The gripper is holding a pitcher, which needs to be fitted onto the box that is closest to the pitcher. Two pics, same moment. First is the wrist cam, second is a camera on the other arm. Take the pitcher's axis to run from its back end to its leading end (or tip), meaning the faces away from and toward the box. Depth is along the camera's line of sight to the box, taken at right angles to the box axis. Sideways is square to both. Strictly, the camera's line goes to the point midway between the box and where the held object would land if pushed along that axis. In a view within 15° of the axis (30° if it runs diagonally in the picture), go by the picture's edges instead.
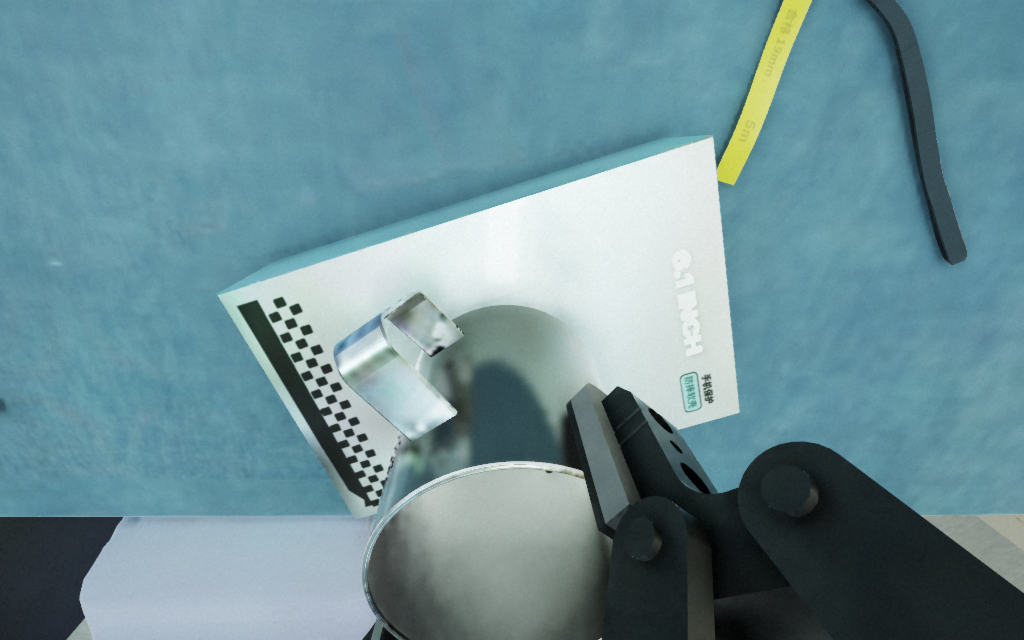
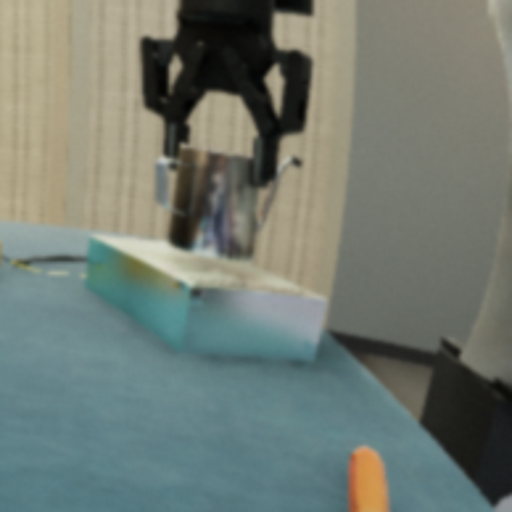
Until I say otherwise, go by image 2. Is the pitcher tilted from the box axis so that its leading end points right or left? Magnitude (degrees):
1° left
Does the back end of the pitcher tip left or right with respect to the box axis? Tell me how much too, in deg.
1° right
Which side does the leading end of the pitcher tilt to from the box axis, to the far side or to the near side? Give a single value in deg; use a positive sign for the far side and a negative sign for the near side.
1
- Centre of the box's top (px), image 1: (504, 359)
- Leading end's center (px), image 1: (505, 387)
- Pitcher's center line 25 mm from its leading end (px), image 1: (507, 427)
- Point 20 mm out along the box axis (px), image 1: (507, 385)
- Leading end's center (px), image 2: (209, 251)
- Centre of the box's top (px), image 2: (200, 262)
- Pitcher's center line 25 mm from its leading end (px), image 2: (213, 219)
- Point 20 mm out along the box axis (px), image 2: (203, 237)
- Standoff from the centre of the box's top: 9.9 mm
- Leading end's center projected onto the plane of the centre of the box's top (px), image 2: (208, 263)
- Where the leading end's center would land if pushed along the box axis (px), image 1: (504, 374)
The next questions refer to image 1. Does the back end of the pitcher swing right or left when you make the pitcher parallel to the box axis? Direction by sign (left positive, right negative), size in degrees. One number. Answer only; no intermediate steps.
-1
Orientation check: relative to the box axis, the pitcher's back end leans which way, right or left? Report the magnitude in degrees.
1° left
